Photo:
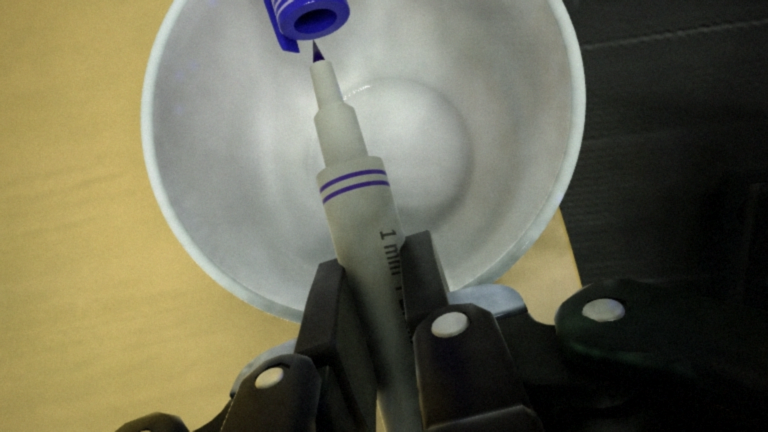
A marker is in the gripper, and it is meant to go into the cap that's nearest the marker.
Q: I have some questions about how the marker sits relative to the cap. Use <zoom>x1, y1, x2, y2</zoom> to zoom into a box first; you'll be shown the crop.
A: <zoom>240, 0, 420, 180</zoom>
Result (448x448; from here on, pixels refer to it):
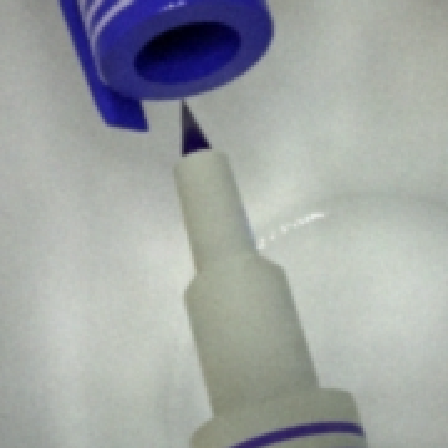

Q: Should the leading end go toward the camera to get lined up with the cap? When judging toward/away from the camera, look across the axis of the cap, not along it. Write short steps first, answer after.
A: Leading end at (180, 94), cap at (188, 53)
Gap along the axis ≈ 4.7 mm
Pushed straight in, it lands at (167, 49)
Its miss has a component of 9.7 px toward the camera
Scale that way ≈ 5.16 px/mm
Offset = 9.7 / 5.16 = 1.9 mm
Answer: No

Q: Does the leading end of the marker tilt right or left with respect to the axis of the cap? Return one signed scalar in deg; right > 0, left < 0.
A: 1

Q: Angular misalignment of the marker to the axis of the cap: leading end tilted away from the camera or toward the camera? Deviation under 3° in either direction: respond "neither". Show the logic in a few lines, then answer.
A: Leading end at (180, 94)
30 mm back along its center line: (259, 374)
If it were straight, that would be at (268, 381)
The difference has a component of 8.0 px toward the camera
At about 2.53 px/mm, that's 8.0 / 2.53 = 3.2 mm
Its back end leans asin(3.2 / 30) = 6° that way, so its leading end points away from the camera
Answer: Away

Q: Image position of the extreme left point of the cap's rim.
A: (135, 69)

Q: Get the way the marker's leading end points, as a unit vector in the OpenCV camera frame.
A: [-0.27, -0.94, 0.20]

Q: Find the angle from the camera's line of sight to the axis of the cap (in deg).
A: 62°

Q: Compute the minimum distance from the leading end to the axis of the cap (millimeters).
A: 2.7 mm
